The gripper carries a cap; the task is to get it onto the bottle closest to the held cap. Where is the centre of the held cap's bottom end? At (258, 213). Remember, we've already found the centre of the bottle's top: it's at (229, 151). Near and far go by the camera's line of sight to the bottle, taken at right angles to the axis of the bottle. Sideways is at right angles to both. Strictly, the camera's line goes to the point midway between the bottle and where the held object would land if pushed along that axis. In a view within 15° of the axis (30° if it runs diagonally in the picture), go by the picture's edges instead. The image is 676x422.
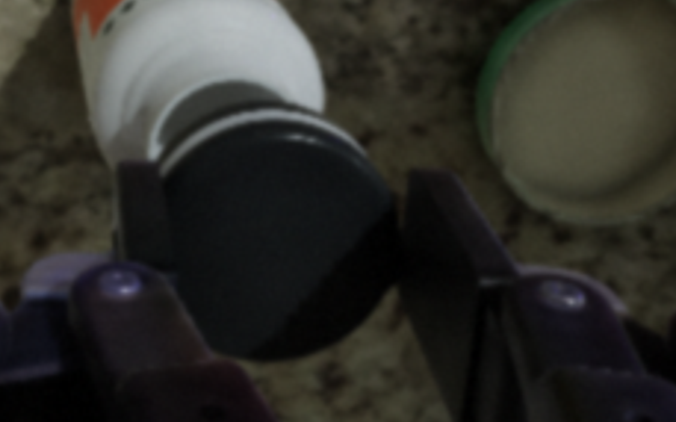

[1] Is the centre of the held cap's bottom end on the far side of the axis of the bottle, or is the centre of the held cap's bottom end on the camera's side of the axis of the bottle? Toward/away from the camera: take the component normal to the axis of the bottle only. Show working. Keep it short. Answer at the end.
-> Leading end at (258, 213), bottle at (229, 151)
Gap along the axis ≈ 28.8 mm
Pushed straight on, it lands at (225, 143)
Its miss has a component of 8.9 px towards the camera
Scale that way ≈ 4.71 px/mm
Offset = 8.9 / 4.71 = 1.9 mm
Answer: camera's side
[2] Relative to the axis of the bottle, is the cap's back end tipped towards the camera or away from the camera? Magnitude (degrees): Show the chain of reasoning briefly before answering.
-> If it were straight, the cap would be seen about 30° from end-on
It's seen about 26° from end-on
Its back end leans 30 - 26 = 4° towards the camera, so its leading end points away from the camera
Answer: 4 degrees towards
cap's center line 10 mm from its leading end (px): (269, 240)
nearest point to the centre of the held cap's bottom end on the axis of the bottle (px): (263, 222)
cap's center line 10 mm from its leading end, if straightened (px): (272, 243)
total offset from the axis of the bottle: 1.9 mm
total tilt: 4 degrees
